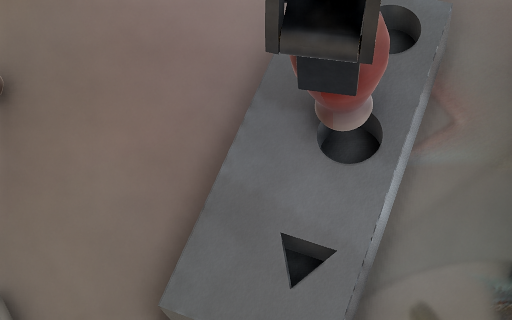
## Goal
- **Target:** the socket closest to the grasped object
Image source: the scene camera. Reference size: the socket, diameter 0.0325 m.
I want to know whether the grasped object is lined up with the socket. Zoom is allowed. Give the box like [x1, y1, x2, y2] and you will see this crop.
[250, 30, 420, 200]
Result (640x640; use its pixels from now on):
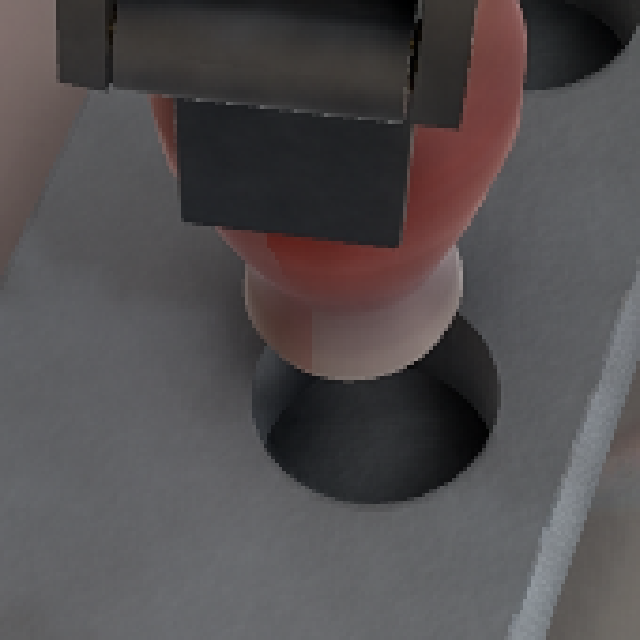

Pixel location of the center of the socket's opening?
x=374, y=393

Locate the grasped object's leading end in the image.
x=353, y=293

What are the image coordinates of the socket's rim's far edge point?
x=369, y=286

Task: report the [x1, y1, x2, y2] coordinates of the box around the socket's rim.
[251, 286, 499, 504]

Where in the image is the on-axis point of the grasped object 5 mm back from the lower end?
x=352, y=272

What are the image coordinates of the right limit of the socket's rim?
x=501, y=386

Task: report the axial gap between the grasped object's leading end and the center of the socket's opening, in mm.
10.5 mm

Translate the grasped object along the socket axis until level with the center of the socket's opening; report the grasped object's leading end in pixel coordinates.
x=356, y=335

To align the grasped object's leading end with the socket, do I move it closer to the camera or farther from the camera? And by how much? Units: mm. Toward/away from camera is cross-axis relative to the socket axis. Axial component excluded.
closer, 8.9 mm

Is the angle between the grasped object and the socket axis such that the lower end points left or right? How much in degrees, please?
right, 1°
